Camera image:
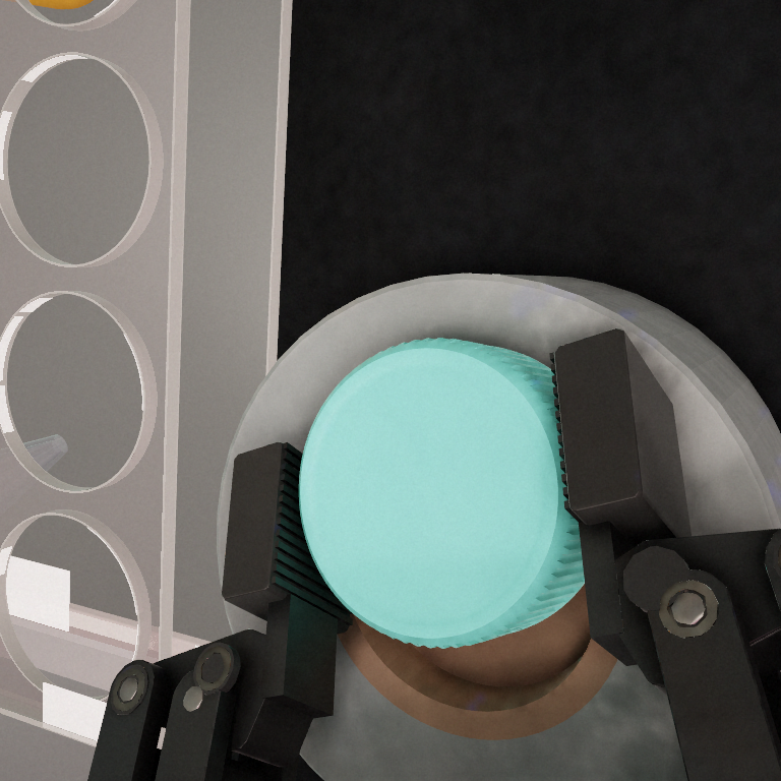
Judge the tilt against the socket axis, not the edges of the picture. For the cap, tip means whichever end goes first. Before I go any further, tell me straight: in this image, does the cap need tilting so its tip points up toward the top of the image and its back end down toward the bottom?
Yes

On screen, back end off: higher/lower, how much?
Higher, 10°

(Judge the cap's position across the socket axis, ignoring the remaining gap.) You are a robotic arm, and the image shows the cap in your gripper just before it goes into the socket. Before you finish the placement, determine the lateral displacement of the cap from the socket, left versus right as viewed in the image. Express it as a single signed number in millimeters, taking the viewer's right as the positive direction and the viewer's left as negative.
+3.4 mm

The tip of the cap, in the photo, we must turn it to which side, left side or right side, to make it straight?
left

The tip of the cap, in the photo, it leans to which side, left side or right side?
right

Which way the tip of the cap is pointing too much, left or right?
It points too much to the right.

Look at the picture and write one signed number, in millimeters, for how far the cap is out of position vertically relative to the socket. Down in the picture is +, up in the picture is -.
-13.2 mm

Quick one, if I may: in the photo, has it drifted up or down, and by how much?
Up, 13.2 mm
